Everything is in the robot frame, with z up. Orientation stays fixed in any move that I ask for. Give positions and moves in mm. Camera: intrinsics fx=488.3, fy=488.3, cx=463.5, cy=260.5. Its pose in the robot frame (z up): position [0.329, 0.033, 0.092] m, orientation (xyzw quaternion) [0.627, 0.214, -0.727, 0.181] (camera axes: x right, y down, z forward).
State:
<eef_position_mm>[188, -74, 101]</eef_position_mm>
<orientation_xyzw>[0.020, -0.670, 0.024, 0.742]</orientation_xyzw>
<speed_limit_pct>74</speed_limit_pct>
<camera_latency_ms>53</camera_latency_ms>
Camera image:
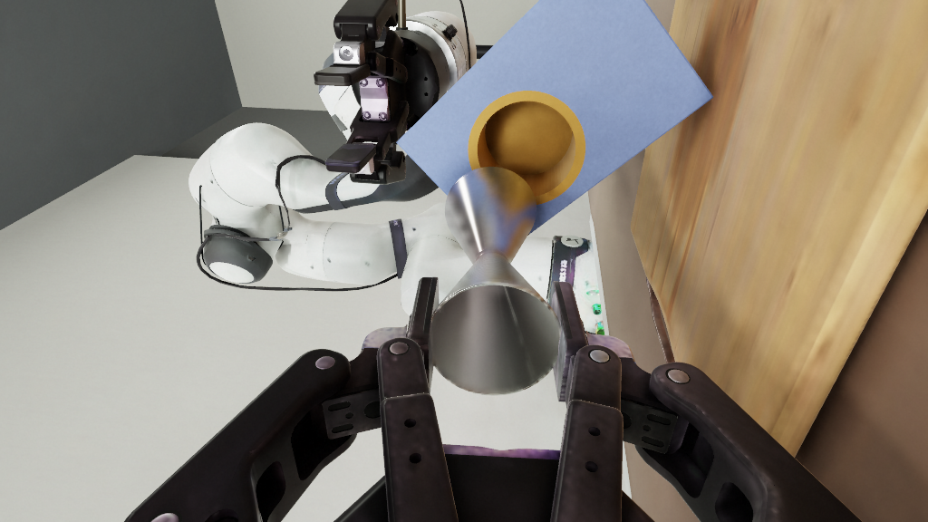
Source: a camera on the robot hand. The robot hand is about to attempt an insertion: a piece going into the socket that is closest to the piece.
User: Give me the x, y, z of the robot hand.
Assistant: [188, -74, 101]

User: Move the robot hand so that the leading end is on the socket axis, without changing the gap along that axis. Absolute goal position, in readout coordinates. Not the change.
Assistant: [186, -44, 85]
